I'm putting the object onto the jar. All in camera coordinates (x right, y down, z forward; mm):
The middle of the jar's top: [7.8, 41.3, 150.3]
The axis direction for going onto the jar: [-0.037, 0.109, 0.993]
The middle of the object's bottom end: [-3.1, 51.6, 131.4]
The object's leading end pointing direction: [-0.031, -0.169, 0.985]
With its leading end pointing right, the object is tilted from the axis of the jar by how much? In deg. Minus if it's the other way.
0
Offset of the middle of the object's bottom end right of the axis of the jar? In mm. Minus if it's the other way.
-12
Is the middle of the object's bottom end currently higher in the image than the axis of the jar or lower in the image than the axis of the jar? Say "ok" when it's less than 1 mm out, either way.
lower
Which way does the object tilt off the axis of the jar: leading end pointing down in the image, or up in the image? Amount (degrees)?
up, 16°
